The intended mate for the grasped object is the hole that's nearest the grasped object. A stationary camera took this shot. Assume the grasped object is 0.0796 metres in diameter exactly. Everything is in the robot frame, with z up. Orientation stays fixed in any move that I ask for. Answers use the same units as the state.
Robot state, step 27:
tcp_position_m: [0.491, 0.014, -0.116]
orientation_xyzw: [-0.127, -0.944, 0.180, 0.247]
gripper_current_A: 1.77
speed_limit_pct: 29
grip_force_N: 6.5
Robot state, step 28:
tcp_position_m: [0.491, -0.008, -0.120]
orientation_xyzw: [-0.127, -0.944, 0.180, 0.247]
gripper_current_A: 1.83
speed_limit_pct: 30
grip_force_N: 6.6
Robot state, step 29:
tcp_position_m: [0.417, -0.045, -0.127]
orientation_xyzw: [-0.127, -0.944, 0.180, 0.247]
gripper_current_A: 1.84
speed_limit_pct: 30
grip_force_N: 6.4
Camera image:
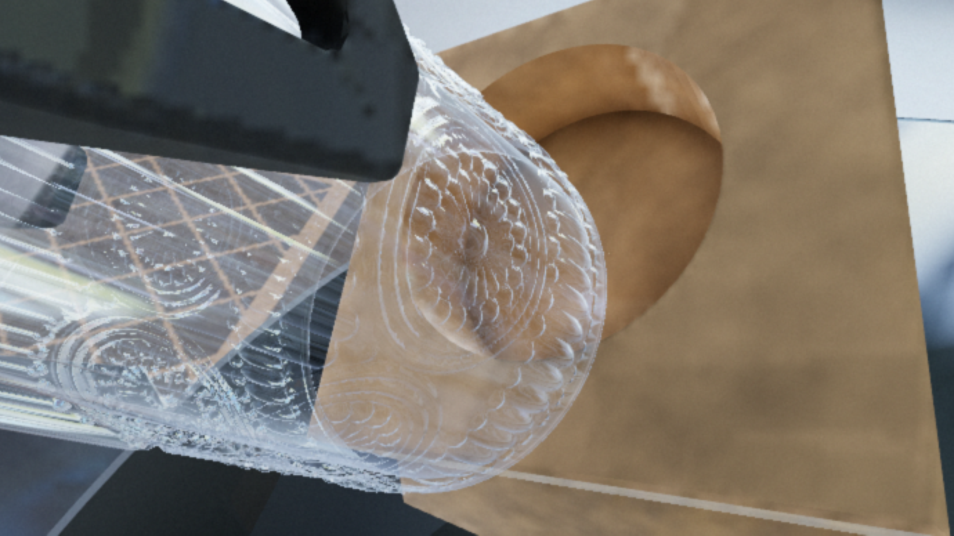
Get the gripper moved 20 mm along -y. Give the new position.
[0.417, -0.065, -0.127]
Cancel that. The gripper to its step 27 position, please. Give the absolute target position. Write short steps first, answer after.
Now at [0.417, -0.045, -0.127]
Move by [0.074, 0.059, 0.011]
x: 0.417 + 0.074 = 0.491
y: -0.045 + 0.059 = 0.014
z: -0.127 + 0.011 = -0.116
Answer: [0.491, 0.014, -0.116]
